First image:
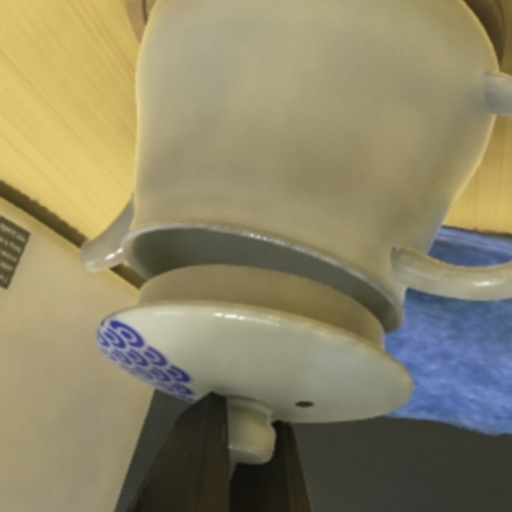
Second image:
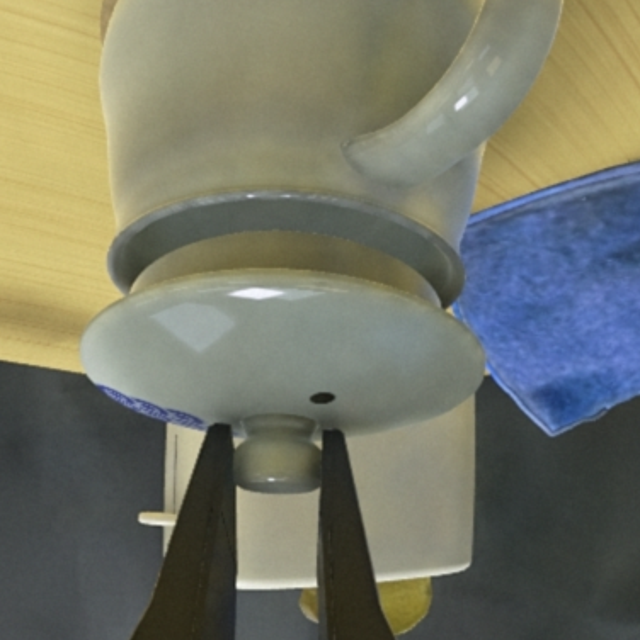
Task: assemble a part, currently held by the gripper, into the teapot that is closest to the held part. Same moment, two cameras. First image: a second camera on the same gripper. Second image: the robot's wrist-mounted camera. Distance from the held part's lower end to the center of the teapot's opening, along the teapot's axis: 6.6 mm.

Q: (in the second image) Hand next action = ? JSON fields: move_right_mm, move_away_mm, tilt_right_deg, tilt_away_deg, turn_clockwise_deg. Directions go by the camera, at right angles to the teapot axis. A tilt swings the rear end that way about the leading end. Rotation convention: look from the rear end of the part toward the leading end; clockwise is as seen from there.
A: {"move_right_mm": -0.2, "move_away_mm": 2.8, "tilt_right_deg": 0, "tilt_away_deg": 9, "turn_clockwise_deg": 0}
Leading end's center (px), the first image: (258, 319)
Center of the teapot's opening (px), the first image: (257, 290)
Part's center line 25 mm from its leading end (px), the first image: (238, 440)
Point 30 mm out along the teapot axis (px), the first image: (219, 429)
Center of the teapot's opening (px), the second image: (284, 289)
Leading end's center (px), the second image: (284, 320)
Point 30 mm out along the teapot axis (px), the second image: (276, 462)
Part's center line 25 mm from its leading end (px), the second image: (278, 469)
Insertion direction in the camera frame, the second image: [0.03, -0.99, 0.15]
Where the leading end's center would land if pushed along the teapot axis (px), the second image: (286, 283)
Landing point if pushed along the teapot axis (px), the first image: (266, 290)
